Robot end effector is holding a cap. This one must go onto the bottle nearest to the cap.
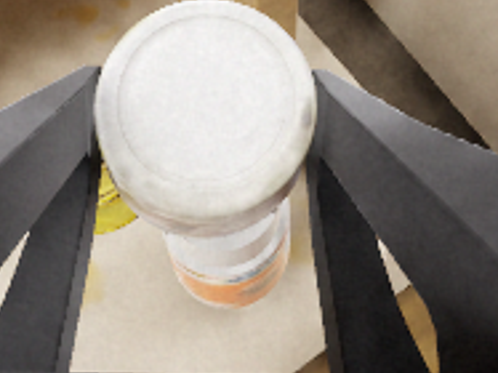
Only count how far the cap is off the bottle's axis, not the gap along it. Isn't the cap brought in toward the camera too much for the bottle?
Yes
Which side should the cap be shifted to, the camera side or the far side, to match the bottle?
The far side, 6.7 mm.
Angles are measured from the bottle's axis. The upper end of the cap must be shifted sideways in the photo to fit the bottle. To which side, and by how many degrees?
Left, 4°
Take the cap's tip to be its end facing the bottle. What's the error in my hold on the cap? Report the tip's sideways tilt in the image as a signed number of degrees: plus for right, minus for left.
-4°
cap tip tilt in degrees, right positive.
-4
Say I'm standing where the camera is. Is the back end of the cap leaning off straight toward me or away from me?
Toward
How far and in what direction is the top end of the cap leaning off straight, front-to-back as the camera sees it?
7° toward the camera
